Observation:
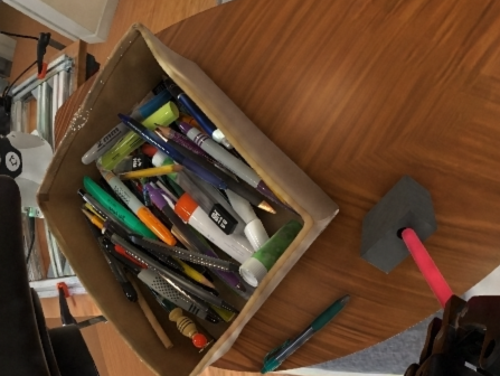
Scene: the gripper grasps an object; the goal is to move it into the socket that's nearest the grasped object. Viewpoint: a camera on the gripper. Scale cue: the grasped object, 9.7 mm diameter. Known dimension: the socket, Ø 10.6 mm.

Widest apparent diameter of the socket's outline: 15 px
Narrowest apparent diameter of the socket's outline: 12 px
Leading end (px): [406, 231]
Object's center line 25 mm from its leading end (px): [420, 256]
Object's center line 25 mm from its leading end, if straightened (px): [408, 255]
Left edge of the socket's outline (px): [396, 234]
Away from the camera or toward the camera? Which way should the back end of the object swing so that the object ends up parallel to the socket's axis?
Toward
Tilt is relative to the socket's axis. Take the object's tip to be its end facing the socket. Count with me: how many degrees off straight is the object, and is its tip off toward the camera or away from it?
6 degrees, toward the camera.
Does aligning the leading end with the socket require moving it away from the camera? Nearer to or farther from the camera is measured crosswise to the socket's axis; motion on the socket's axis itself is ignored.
Yes
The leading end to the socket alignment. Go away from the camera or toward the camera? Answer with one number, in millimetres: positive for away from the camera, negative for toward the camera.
4
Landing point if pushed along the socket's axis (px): [406, 229]
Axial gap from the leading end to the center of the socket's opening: 3 mm
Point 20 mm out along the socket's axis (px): [405, 251]
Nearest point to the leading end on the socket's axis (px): [404, 236]
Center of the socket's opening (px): [403, 233]
